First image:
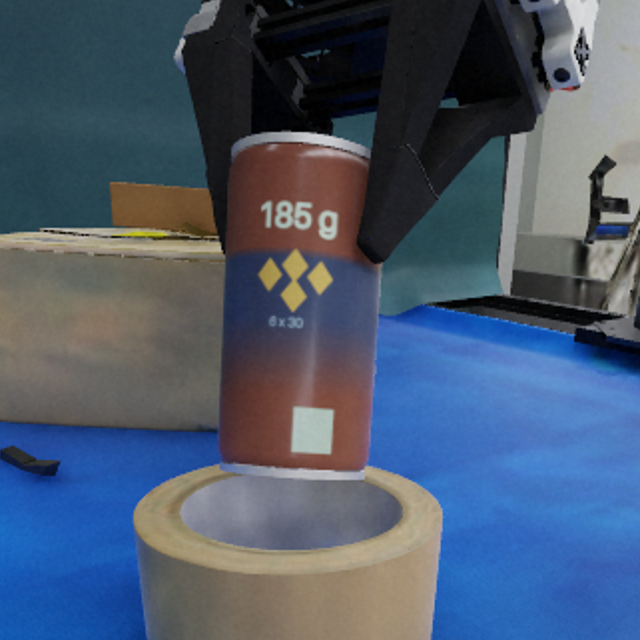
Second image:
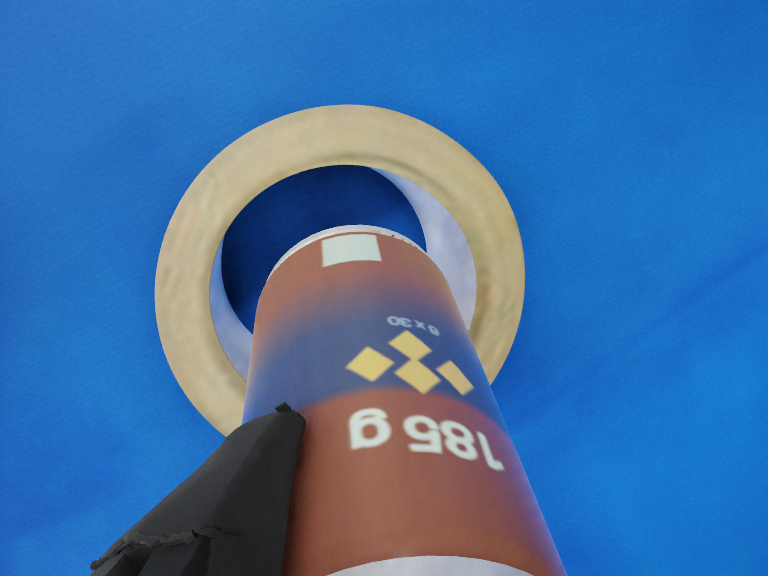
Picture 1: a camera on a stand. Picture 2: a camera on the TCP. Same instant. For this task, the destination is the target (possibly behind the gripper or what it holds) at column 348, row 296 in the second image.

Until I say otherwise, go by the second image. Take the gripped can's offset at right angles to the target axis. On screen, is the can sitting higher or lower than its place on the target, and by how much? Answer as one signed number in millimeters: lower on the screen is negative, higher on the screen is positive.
-1.2 mm
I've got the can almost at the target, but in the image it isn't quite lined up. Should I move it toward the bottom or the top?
top
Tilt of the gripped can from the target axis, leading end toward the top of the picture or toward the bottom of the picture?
up
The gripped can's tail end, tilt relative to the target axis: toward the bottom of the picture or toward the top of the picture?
down
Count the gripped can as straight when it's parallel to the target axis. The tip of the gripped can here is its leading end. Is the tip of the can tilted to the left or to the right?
The tip is tilted to the right.
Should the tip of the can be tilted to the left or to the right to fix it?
The tip should be tilted to the left.
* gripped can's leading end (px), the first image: (293, 473)
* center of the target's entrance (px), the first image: (293, 506)
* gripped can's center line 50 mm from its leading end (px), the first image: (300, 325)
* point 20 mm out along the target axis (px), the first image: (292, 452)
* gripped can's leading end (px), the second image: (354, 310)
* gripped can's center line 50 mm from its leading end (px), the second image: (371, 435)
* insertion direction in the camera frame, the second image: [-0.20, -0.22, 0.95]
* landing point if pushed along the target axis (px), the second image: (348, 300)
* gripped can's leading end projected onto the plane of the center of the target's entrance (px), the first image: (293, 505)
